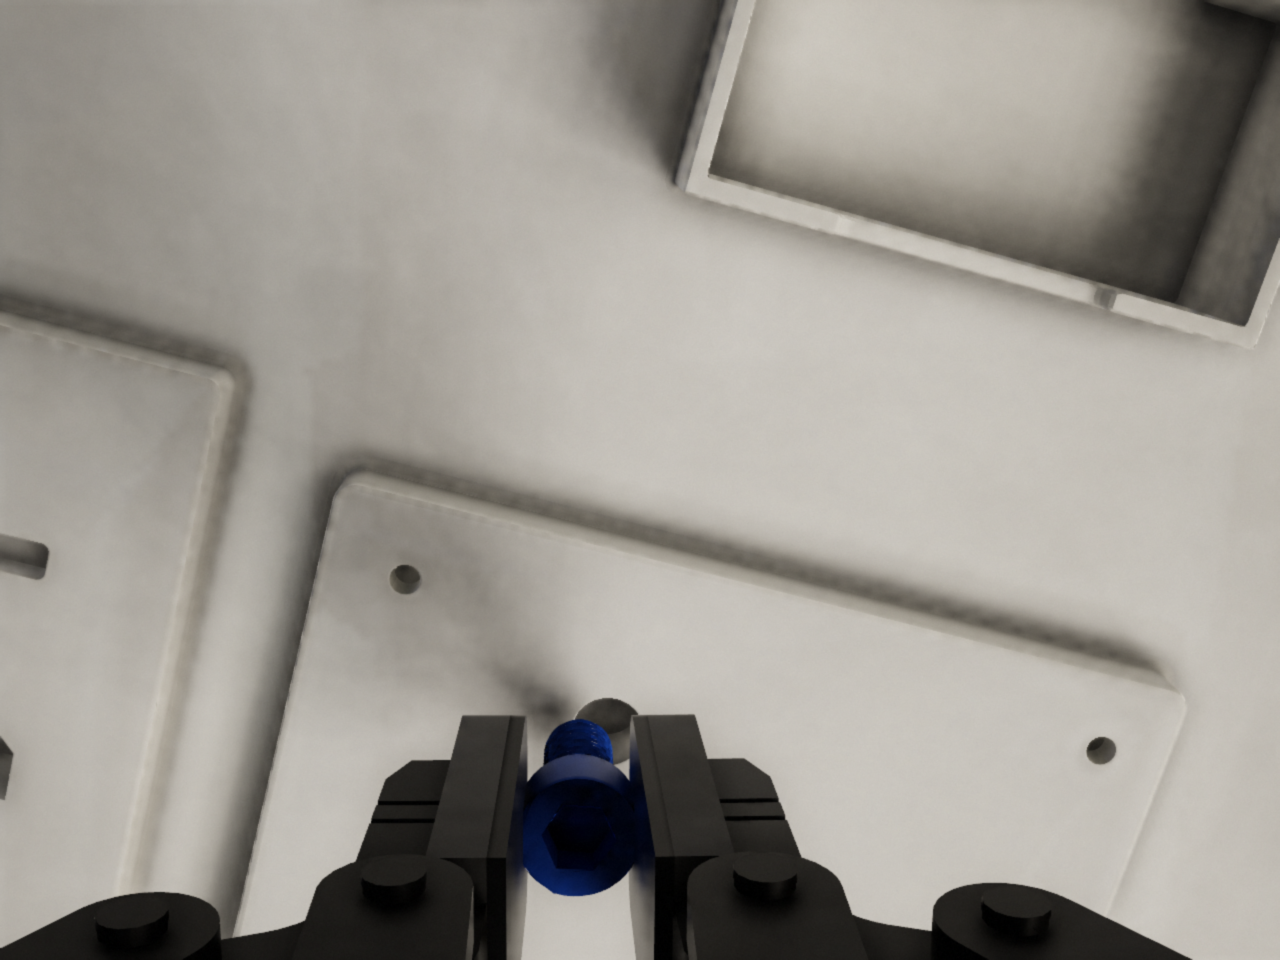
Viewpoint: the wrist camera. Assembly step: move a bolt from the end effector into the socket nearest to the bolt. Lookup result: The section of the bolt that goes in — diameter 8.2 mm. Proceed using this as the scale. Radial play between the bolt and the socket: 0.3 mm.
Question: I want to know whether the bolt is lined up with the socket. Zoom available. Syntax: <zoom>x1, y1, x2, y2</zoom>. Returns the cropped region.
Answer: <zoom>440, 680, 710, 950</zoom>
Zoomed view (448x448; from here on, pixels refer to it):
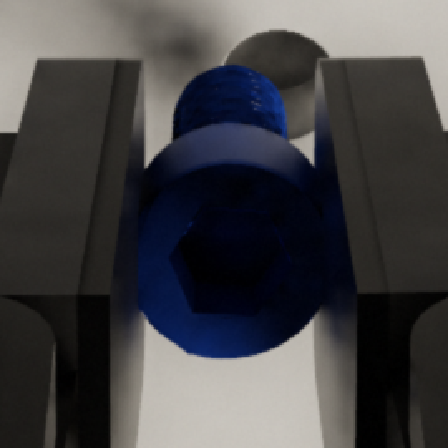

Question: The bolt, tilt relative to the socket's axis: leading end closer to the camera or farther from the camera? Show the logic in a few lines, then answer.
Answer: If it were straight, the bolt would be seen about 25° from end-on
It's seen about 18° from end-on
Its back end leans 25 - 18 = 7° closer to the camera, so its leading end points farther from the camera
So: farther

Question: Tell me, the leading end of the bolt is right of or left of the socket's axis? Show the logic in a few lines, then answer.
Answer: Leading end at [229, 118], socket at [277, 86]
Gap along the axis ≈ 5.6 mm
Pushed straight in, it lands at [230, 86]
Its miss has a component of 46.9 px left
Scale that way ≈ 13.22 px/mm
Offset = 46.9 / 13.22 = 3.5 mm
So: left
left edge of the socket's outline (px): [218, 86]
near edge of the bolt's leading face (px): [230, 63]
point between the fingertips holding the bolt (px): [228, 245]
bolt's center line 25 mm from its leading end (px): [230, 243]
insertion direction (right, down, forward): [-0.03, -0.25, 0.97]
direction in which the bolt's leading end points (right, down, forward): [-0.04, -0.13, 0.99]
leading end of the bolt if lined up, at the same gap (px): [278, 118]
